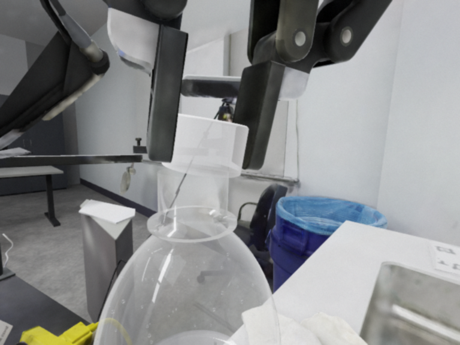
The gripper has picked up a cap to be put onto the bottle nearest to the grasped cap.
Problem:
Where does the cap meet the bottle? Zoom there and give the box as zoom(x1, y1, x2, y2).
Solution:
zoom(80, 120, 280, 320)
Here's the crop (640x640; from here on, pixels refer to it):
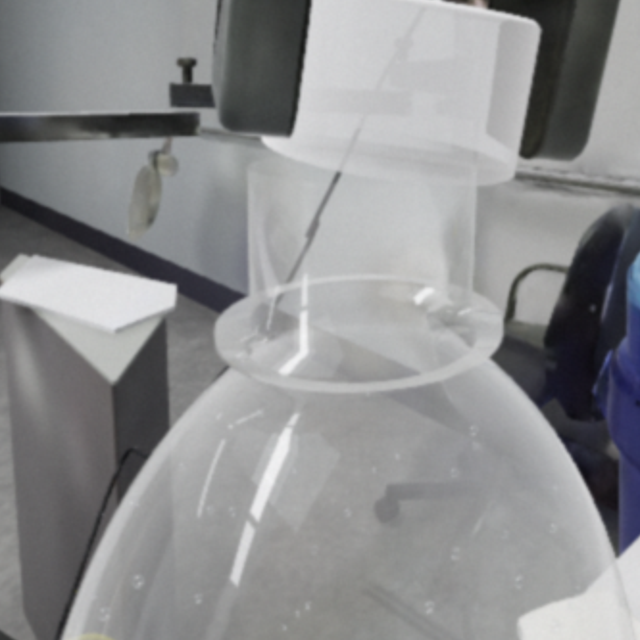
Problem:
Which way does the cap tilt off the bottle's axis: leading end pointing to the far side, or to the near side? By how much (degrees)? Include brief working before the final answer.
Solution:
If it were straight, the cap would be seen about 83° from end-on
It's seen about 79° from end-on
Its top leans 83 - 79 = 4° to the near side, so its leading end points to the far side
Final answer: Far side, 4°
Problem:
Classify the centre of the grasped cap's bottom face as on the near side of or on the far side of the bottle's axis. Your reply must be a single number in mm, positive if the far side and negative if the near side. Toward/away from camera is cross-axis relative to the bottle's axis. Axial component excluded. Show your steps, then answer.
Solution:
Leading end at [391, 152], bottle at [364, 311]
Gap along the axis ≈ 18.8 mm
Pushed straight on, it lands at [389, 303]
Its miss has a component of 7.2 px to the far side
Scale that way ≈ 2.84 px/mm
Offset = 7.2 / 2.84 = 2.5 mm
Final answer: 2.5
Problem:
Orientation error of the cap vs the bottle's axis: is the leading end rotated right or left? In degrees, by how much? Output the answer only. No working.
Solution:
Left, 7°
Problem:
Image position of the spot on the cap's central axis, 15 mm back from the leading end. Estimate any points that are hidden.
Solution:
[410, 25]
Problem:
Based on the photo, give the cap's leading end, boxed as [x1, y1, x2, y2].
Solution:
[262, 125, 514, 186]
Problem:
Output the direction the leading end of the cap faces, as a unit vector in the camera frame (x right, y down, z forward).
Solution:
[-0.17, 0.97, 0.19]
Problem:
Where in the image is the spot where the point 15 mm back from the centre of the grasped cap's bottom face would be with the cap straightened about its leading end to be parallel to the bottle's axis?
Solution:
[393, 23]
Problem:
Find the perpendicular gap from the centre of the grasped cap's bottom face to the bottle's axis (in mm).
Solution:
4.0 mm
